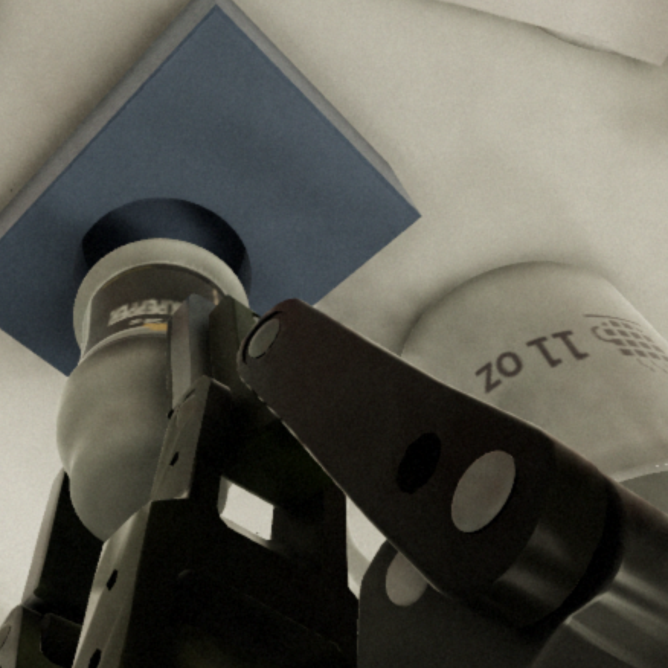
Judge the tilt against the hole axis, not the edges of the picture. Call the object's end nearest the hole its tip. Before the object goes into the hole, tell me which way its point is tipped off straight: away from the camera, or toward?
Away

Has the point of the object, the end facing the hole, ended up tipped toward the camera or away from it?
Away from it
